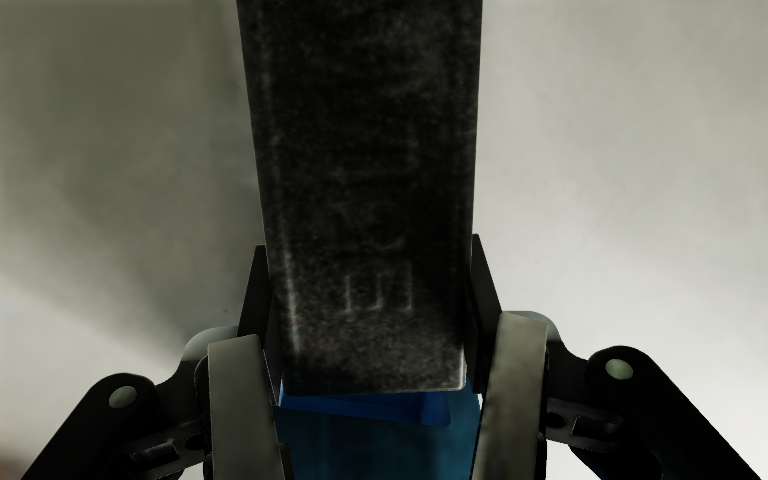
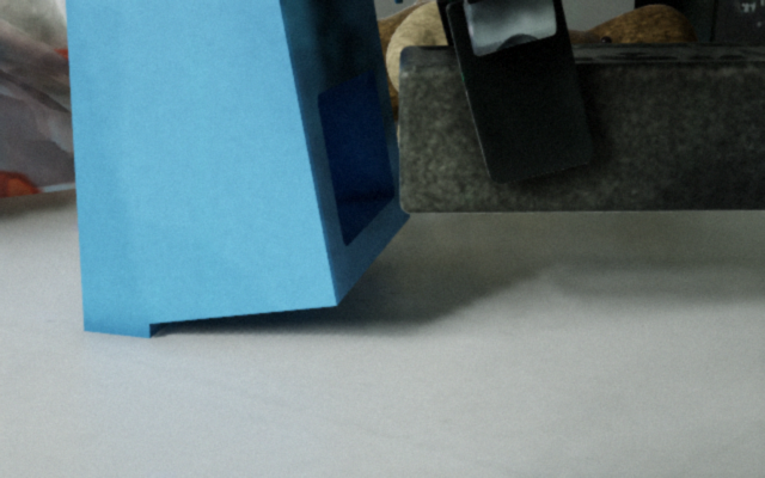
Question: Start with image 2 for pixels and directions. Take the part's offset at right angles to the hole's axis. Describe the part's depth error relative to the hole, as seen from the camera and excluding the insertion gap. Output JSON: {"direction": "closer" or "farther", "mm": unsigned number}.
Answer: {"direction": "closer", "mm": 1.4}
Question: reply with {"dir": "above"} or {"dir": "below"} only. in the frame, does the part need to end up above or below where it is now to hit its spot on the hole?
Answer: {"dir": "below"}
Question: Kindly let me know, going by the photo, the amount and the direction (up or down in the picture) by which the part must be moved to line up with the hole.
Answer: Down, 5.1 mm
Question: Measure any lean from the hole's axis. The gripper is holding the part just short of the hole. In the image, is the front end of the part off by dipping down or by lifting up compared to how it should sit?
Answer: up
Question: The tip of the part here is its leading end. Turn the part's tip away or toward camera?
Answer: away
